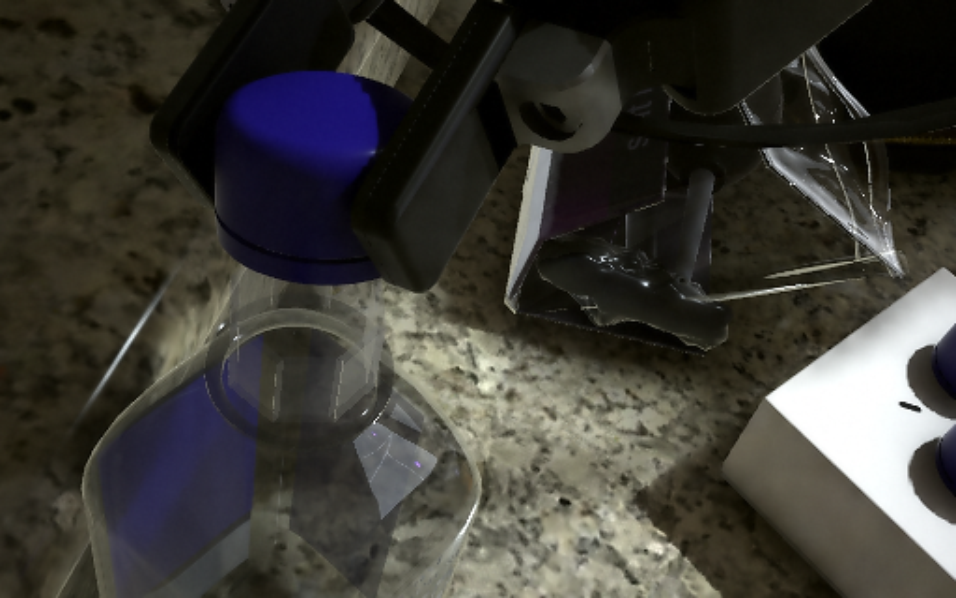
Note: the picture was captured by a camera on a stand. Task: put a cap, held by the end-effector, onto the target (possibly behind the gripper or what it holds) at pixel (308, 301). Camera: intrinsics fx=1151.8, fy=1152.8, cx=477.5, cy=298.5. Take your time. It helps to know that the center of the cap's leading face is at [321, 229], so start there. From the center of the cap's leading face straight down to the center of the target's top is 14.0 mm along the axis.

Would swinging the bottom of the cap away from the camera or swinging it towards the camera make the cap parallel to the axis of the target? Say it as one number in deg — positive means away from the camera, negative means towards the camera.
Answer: +18
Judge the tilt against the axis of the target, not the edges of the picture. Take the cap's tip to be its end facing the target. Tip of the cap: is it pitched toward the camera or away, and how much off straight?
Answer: Toward, 18°
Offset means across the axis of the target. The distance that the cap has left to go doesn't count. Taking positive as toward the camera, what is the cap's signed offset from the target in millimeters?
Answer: -2.8 mm
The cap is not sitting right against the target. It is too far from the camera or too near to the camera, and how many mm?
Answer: Too far from the camera, by 2.8 mm.
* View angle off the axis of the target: 38 degrees
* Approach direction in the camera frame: [-0.18, 0.62, 0.77]
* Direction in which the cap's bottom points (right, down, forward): [-0.11, 0.83, 0.54]
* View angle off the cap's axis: 60 degrees
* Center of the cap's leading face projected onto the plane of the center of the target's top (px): [315, 287]
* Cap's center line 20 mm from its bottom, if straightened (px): [333, 131]
